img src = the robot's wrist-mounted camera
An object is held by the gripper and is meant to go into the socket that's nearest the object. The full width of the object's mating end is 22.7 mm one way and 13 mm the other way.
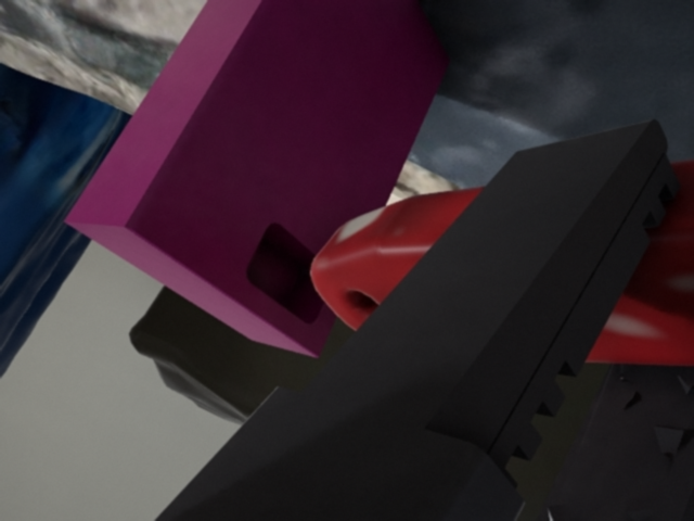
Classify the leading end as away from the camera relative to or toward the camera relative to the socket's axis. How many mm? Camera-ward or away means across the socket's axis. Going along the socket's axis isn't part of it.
toward, 1.9 mm

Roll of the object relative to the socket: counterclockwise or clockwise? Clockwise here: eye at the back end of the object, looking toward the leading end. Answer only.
clockwise

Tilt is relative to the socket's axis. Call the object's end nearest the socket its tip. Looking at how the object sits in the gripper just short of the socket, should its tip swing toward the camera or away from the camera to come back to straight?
Its tip should swing 12° toward the camera.

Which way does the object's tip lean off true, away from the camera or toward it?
Away
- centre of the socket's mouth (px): (293, 275)
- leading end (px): (343, 282)
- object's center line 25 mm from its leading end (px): (436, 278)
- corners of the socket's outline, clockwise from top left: (272, 217), (337, 274), (312, 328), (241, 276)
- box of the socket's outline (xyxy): [241, 217, 337, 328]
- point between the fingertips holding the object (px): (644, 264)
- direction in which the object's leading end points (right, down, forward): [-0.59, 0.06, 0.80]
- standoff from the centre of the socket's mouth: 16.2 mm
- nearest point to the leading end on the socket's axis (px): (350, 283)
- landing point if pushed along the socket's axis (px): (286, 274)
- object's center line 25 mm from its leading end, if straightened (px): (456, 299)
